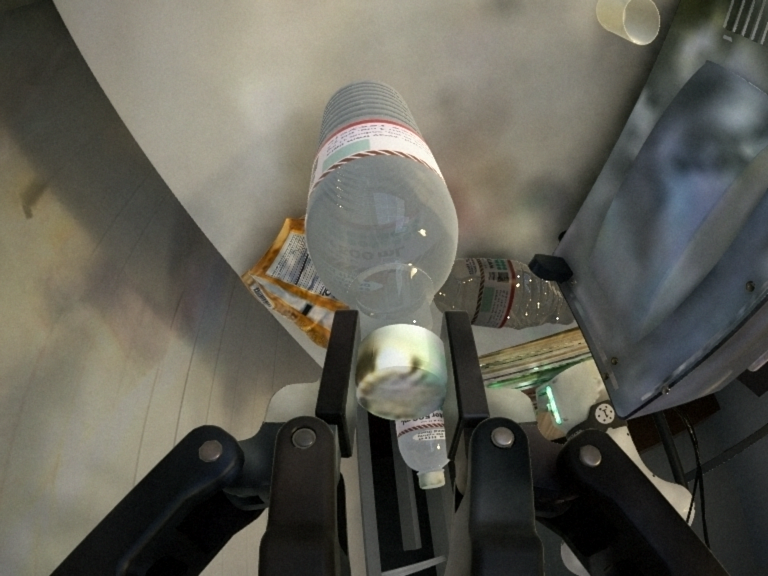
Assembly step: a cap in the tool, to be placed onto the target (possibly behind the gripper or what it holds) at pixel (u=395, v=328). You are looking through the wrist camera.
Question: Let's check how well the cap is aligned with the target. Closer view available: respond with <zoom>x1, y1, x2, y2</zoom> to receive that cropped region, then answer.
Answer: <zoom>320, 250, 490, 420</zoom>
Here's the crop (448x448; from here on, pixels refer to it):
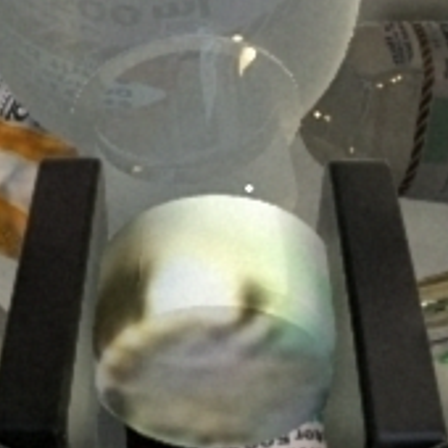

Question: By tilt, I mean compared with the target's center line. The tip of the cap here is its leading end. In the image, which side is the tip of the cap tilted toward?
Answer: Right

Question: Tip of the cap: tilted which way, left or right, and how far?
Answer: 6° to the right

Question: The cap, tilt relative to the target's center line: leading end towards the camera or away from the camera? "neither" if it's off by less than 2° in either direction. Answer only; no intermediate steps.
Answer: away
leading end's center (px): [215, 286]
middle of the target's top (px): [198, 206]
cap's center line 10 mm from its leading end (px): [215, 354]
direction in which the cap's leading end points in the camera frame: [0.04, -0.56, 0.82]
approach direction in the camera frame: [-0.09, -0.74, 0.67]
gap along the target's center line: 11.4 mm
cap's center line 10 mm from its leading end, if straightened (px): [226, 365]
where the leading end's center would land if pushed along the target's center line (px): [204, 205]
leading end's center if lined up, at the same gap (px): [209, 288]
